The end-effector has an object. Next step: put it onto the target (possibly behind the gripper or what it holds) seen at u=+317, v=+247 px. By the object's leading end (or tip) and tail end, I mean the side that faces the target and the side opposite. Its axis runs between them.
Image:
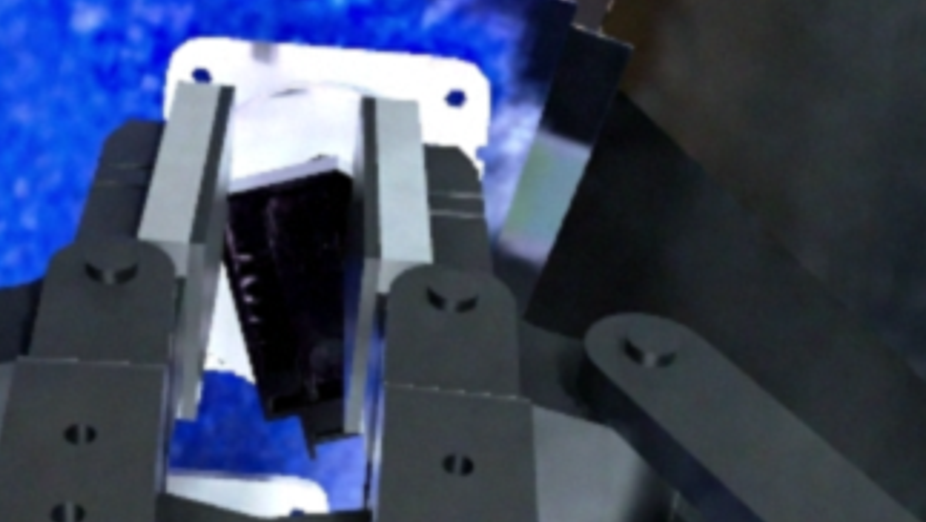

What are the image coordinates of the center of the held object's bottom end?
[311, 295]
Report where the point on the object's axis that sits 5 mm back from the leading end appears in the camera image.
[311, 307]
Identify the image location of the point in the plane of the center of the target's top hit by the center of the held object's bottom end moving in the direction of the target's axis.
[312, 270]
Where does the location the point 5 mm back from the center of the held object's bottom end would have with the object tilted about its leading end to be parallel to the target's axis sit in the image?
[311, 307]
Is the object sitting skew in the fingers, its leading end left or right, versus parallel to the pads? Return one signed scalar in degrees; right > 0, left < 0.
0
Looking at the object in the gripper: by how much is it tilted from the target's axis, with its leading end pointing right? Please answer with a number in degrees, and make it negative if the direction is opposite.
0
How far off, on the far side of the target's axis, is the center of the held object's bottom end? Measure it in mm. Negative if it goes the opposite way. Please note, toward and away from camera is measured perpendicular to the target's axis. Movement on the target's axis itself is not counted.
3
